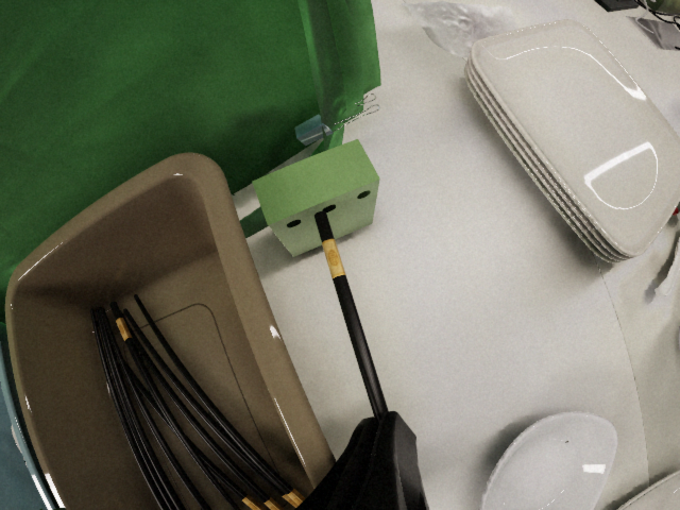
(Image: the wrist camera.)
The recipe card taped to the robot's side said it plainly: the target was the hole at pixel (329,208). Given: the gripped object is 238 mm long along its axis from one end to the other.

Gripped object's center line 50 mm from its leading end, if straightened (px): (358, 300)

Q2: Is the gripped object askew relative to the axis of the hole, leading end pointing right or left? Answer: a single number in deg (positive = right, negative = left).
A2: 6

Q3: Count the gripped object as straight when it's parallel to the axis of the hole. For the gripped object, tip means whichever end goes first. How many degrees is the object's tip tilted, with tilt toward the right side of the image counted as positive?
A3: 6°

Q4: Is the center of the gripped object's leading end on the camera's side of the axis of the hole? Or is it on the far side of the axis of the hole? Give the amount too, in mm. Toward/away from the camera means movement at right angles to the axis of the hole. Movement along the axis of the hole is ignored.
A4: Camera's side, 9 mm

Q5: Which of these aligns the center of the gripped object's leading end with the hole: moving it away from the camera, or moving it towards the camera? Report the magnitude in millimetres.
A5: Away, 9 mm
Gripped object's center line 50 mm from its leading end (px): (347, 302)

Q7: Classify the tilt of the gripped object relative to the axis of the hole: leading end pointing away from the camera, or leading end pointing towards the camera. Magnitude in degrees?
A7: Away, 8 degrees

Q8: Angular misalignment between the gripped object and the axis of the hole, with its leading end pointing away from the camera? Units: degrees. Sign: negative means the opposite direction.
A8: 8
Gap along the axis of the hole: 4 mm
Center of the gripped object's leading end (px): (320, 213)
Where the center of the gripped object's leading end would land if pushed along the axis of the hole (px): (317, 207)
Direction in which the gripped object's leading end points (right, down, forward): [-0.28, -0.89, 0.36]
